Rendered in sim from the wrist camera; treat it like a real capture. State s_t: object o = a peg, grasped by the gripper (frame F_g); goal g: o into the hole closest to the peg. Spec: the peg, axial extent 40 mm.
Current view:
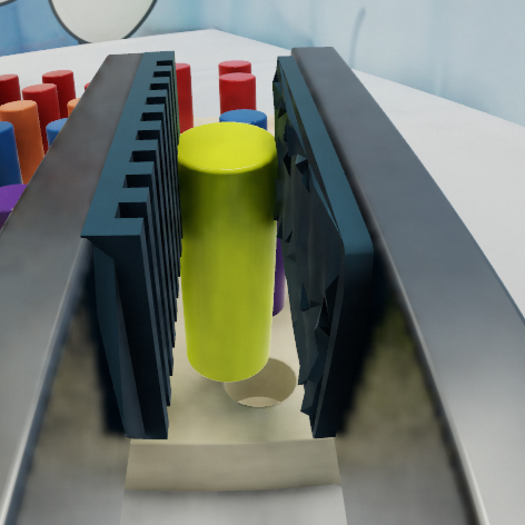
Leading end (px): [228, 351]
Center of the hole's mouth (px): [259, 379]
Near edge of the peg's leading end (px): [227, 384]
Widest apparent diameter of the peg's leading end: 83 px
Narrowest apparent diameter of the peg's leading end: 61 px
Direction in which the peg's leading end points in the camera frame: [0.06, 0.88, 0.46]
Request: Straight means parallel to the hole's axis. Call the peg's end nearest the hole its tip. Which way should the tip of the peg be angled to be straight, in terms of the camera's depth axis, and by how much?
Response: Toward the camera, 7°
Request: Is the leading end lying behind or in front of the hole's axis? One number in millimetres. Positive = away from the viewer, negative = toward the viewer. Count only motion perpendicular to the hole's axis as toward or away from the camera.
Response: -5
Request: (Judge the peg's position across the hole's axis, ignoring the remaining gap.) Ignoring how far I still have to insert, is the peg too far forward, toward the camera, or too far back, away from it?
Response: It's too far forward.
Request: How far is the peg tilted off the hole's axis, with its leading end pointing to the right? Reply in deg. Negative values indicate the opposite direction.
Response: -1
